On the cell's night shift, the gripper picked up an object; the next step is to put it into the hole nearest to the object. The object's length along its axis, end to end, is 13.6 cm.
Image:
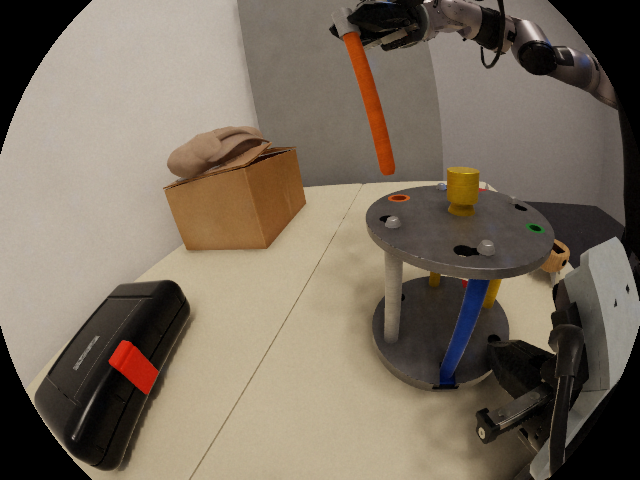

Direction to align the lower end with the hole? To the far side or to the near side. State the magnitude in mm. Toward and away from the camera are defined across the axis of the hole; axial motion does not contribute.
Hard to tell from this view: probably between 0.0 mm and 11.0 mm to the far side. A closer look or another angle would help.
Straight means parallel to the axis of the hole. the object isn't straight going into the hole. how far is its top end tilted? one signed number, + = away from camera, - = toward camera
+2°
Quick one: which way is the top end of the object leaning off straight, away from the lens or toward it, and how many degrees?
Away from the lens, 2°
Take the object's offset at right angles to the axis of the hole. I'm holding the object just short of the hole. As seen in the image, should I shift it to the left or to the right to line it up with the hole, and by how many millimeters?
To the right, 6.7 mm
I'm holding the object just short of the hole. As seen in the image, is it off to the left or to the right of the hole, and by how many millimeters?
To the left, 6.7 mm
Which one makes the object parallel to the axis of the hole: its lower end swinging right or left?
Left
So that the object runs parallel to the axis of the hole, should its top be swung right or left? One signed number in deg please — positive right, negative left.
+6
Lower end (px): (388, 174)
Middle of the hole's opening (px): (398, 197)
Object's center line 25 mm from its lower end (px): (381, 141)
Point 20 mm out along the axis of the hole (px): (397, 173)
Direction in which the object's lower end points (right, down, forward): [0.26, 0.89, 0.38]
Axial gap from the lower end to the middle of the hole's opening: 20.9 mm
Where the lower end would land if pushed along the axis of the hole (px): (390, 200)
